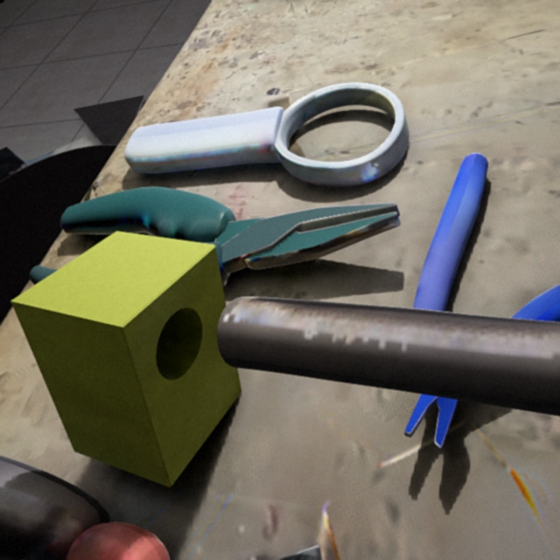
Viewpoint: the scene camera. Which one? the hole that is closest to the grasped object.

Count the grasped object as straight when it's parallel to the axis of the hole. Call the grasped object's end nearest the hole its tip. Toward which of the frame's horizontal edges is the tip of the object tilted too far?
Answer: Toward the bottom edge
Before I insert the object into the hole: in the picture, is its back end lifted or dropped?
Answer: Lifted
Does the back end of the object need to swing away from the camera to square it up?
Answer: Yes
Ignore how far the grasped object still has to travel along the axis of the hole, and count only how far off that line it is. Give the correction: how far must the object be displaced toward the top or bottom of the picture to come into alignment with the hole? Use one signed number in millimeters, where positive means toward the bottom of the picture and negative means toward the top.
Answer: +6.2 mm
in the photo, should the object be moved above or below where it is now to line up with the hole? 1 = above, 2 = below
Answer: 2
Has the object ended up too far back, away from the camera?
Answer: No
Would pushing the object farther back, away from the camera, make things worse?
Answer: No
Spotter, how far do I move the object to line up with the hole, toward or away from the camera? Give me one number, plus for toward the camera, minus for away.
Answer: -2.6 mm
